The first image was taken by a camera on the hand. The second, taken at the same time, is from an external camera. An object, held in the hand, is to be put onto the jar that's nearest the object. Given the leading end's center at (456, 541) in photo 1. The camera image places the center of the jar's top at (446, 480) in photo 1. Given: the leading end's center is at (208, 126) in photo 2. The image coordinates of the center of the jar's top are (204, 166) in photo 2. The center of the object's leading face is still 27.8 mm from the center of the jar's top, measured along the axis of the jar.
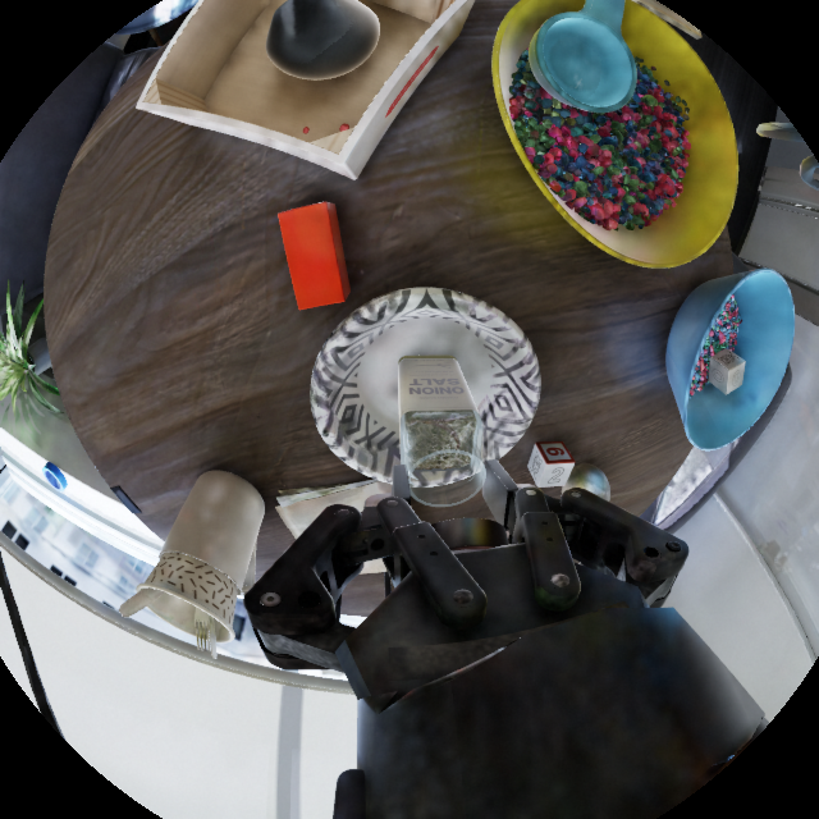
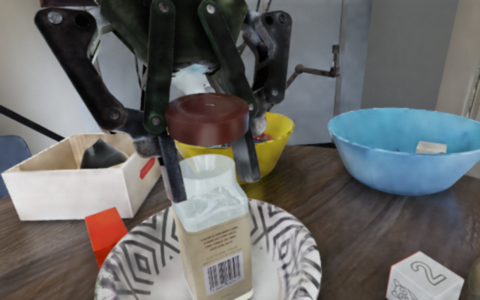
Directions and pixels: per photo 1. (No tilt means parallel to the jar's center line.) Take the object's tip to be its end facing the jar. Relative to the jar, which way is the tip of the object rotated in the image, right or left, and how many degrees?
Right, 3 degrees
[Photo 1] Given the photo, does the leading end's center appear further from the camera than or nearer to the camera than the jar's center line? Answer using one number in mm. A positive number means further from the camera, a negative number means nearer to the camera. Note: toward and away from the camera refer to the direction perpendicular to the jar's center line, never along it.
10.9
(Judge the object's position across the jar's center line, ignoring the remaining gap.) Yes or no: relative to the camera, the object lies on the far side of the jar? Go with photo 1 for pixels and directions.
Yes
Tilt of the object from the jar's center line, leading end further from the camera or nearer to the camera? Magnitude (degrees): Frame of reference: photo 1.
9° nearer
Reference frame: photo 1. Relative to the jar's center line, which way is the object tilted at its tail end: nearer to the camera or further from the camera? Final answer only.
further
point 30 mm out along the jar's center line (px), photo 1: (455, 531)
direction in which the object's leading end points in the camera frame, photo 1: [-0.04, -0.67, 0.74]
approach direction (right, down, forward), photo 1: [-0.05, -0.54, 0.84]
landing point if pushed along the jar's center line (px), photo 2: (213, 171)
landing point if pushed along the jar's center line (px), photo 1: (448, 495)
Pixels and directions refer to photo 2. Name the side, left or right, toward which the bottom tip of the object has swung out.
left
